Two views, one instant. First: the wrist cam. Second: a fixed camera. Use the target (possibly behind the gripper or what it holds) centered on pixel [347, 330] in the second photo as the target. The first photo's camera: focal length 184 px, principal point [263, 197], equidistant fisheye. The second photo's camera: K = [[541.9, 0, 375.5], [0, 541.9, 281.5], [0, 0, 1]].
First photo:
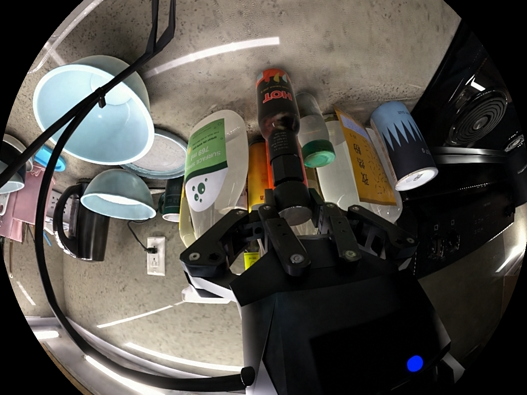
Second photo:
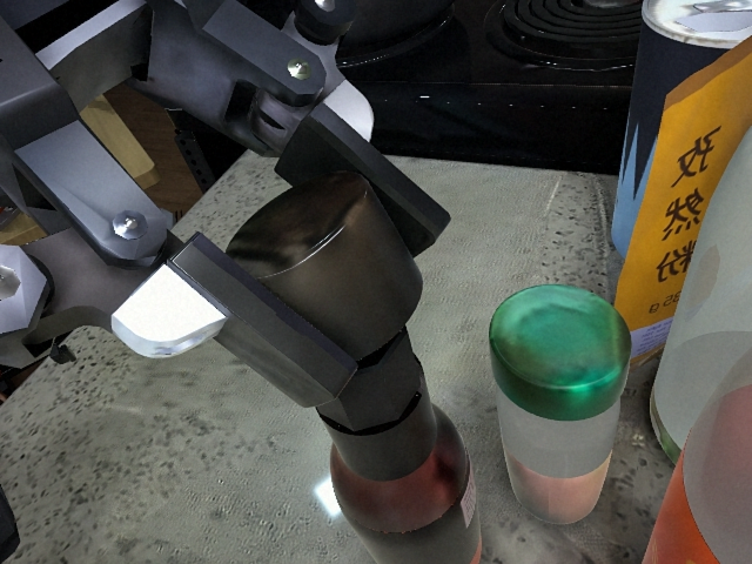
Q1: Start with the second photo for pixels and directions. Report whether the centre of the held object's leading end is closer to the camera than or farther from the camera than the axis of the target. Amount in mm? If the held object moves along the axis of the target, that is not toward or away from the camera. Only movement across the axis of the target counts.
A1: 2 mm closer
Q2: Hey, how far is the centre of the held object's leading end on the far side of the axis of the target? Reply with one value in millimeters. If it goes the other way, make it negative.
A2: -2
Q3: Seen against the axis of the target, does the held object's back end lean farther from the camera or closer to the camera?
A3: Farther
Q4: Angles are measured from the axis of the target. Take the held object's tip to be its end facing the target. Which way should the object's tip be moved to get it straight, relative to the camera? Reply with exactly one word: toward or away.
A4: away
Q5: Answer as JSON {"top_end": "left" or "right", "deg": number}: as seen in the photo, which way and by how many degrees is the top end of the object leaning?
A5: {"top_end": "left", "deg": 13}
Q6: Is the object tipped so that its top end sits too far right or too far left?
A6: left
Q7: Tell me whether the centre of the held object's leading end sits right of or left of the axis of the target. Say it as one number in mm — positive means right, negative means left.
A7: 3
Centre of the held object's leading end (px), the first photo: [290, 193]
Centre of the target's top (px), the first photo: [288, 183]
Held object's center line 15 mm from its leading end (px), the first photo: [292, 206]
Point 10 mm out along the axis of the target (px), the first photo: [290, 193]
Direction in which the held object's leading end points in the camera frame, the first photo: [-0.06, -0.79, 0.61]
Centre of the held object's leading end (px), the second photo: [353, 308]
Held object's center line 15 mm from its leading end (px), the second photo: [318, 258]
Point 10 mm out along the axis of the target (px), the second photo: [336, 302]
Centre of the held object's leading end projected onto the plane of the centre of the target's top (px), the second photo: [361, 332]
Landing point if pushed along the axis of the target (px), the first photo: [288, 184]
